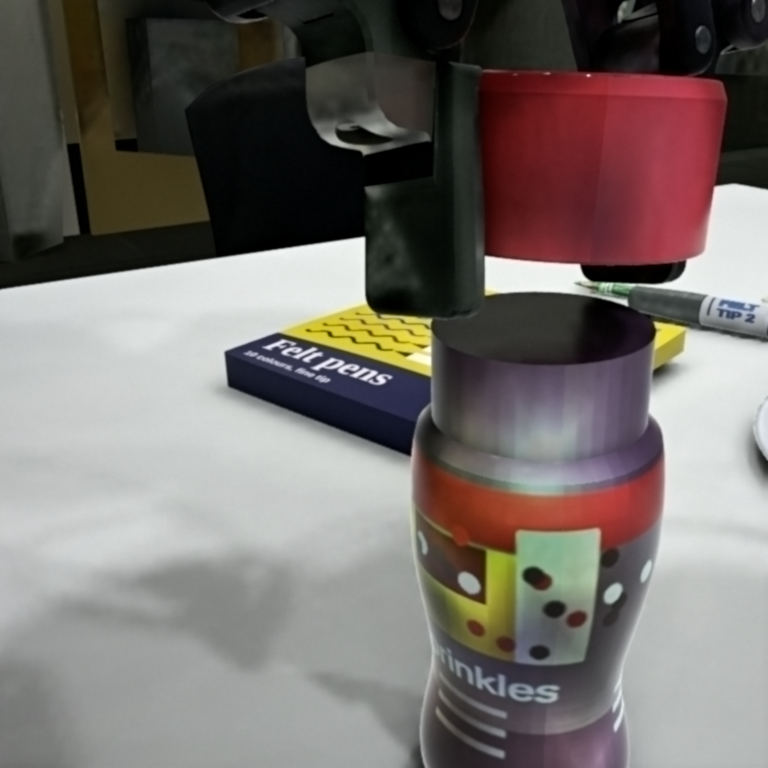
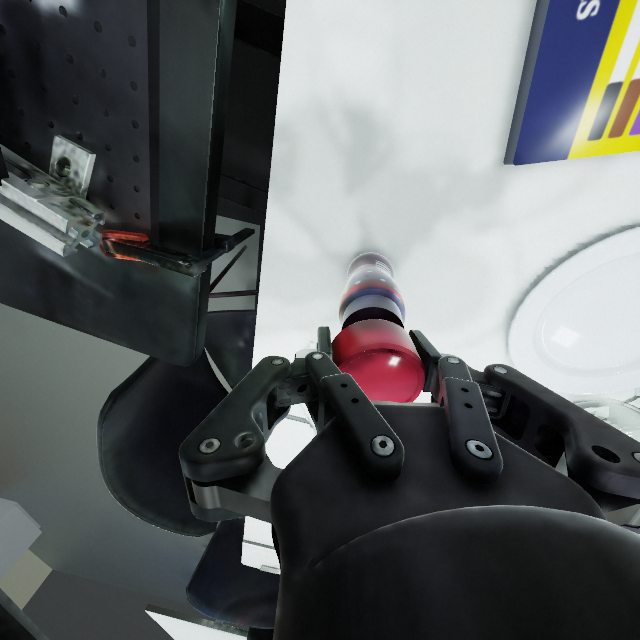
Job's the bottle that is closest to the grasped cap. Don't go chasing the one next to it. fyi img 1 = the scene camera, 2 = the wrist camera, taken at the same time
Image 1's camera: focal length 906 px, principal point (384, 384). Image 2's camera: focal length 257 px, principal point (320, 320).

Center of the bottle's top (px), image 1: (541, 323)
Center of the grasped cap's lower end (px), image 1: (555, 239)
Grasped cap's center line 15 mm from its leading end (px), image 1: (563, 152)
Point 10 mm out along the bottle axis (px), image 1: (544, 271)
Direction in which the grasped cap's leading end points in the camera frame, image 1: [-0.03, 0.95, 0.30]
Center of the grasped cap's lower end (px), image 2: (370, 354)
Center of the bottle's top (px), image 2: (372, 334)
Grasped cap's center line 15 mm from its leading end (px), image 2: (373, 370)
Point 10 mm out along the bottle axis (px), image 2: (372, 343)
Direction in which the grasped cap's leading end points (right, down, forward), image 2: [0.04, -0.50, 0.87]
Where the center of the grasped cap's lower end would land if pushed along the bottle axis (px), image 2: (369, 338)
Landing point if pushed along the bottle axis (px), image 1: (550, 329)
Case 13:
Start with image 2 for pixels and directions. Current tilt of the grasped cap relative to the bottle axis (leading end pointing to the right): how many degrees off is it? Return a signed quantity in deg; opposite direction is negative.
-6
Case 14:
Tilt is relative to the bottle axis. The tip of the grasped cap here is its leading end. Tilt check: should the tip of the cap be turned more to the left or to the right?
right
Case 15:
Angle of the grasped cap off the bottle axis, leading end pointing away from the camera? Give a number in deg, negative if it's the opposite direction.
1
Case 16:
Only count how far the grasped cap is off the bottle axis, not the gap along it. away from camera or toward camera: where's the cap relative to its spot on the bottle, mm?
away from camera, 3 mm
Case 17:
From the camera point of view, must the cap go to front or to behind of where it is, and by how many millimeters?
To front, 3 mm
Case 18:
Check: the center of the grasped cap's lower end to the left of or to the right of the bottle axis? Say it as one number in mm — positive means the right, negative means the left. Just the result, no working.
-2
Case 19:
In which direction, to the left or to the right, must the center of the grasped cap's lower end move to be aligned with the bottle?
Right
